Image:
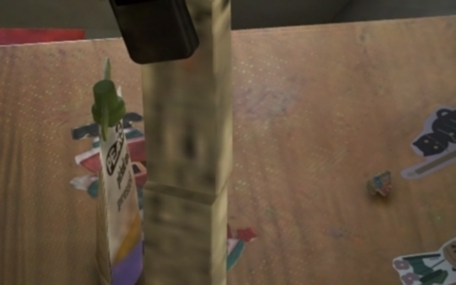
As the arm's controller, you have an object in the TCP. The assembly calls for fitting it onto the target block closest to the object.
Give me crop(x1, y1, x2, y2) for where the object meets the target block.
crop(120, 10, 350, 240)
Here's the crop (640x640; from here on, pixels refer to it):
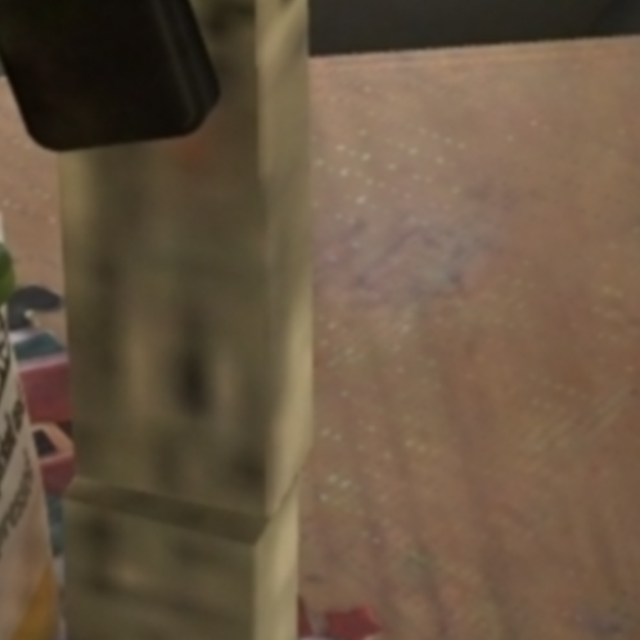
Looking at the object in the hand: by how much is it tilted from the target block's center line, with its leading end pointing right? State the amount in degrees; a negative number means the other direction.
1
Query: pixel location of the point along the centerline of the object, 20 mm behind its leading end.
(188, 327)
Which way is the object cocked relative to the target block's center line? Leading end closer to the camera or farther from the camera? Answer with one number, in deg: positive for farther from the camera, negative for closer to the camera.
0
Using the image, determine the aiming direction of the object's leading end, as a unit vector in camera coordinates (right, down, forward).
[0.02, 0.79, 0.61]
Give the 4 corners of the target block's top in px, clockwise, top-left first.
(107, 421), (301, 468), (255, 546), (58, 496)
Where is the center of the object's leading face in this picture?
(194, 461)
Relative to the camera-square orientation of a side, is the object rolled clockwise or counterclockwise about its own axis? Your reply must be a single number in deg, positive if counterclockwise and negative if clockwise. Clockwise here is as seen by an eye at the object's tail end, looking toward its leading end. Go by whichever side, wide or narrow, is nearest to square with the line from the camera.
-22
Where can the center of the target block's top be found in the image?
(180, 482)
